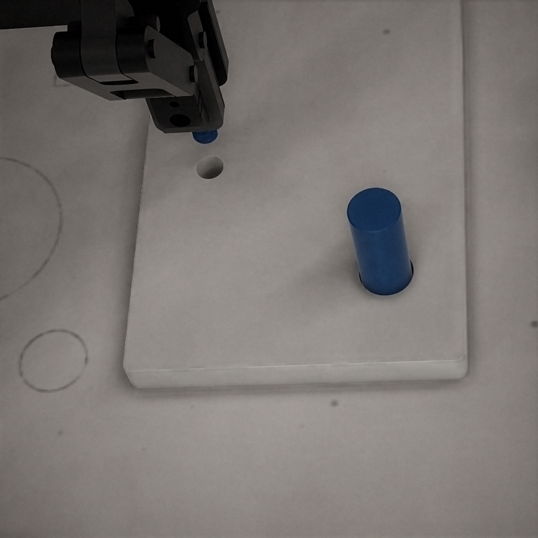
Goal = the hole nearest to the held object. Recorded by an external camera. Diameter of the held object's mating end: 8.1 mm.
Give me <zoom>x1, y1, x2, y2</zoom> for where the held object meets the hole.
<zoom>170, 100, 270, 200</zoom>
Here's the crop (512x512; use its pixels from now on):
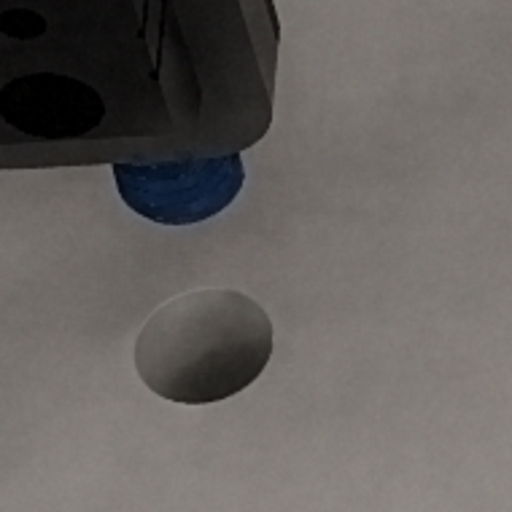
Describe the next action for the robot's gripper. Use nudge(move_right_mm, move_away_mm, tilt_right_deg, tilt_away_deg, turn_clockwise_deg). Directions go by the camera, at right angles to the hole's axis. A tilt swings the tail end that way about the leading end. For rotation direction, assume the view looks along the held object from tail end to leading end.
nudge(-2.0, -5.8, -2, -3, 0)
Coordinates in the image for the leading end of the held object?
(181, 179)
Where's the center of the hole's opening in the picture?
(203, 344)
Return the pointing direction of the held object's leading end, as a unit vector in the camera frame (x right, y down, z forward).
[0.14, 0.58, 0.80]
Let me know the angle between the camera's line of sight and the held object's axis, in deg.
41.5 degrees
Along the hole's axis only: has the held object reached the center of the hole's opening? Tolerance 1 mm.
No
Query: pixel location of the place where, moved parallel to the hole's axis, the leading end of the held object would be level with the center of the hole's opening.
(209, 267)
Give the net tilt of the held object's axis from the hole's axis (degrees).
4.0 degrees
